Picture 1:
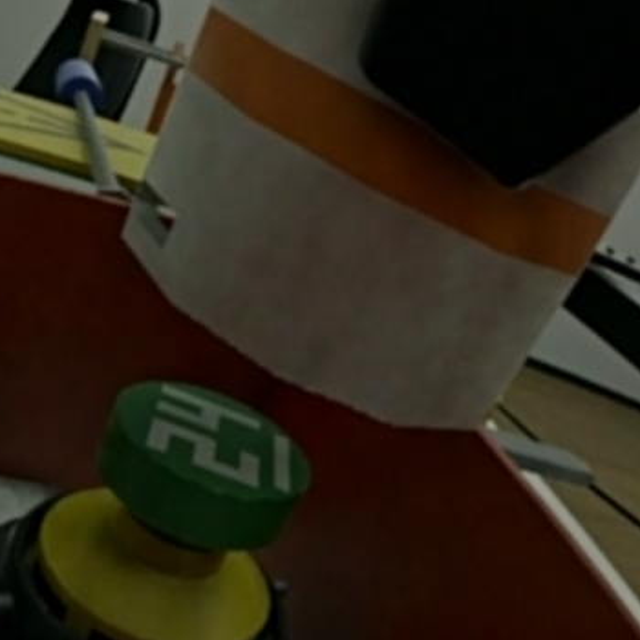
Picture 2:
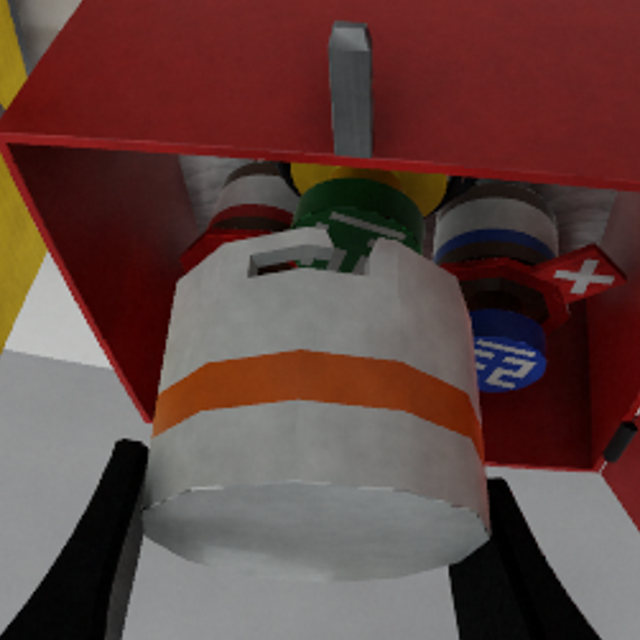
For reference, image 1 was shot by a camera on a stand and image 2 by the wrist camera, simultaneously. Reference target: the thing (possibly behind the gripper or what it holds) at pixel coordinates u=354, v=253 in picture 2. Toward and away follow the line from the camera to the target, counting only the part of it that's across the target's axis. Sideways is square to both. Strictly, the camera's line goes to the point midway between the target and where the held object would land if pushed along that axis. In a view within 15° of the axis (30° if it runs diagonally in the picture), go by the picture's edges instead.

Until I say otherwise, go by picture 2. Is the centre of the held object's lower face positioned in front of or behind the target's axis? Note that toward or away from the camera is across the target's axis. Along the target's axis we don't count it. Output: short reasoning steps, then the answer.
Picture 2: leading end at (320, 323), target at (354, 253)
Picture 1: leading end at (319, 293), target at (215, 435)
Let g be the gap along the axis, d the offset away from picture 2's camera, and s the offset to the right in picture 2
s ≈ -4.4 mm
In picture 2 it looks 15.9 mm out along the axis: 0.79 g + 0.61 d + 0.01 s = 15.9
In picture 1 it looks 5.9 mm across the axis (right is positive): -0.96 d + 0.29 s = 5.9
Solving: g = 26.0 mm, d = -7.5 mm
Final answer: in front
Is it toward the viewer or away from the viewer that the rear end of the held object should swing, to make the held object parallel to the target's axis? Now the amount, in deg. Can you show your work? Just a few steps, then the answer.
If it were straight, the held object would be seen about 58° from end-on
It's seen about 57° from end-on
Its rear end leans 58 - 57 = 1° toward the viewer, so its leading end points away from the viewer
Final answer: away, 1°
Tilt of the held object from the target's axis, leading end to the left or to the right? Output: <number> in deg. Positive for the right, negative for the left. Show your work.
Leading end at (320, 323)
30 mm back along its center line: (316, 453)
If it were straight, that would be at (295, 451)
The difference has a component of 21.0 px to the right
At about 5.21 px/mm, that's 21.0 / 5.21 = 4.0 mm
Its rear end leans asin(4.0 / 30) = 8° that way, so its leading end points to the left
Final answer: -8
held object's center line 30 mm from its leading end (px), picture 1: (407, 119)
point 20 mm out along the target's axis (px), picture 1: (264, 323)
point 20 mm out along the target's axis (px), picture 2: (341, 322)
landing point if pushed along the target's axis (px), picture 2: (339, 231)
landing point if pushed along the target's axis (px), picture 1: (255, 435)
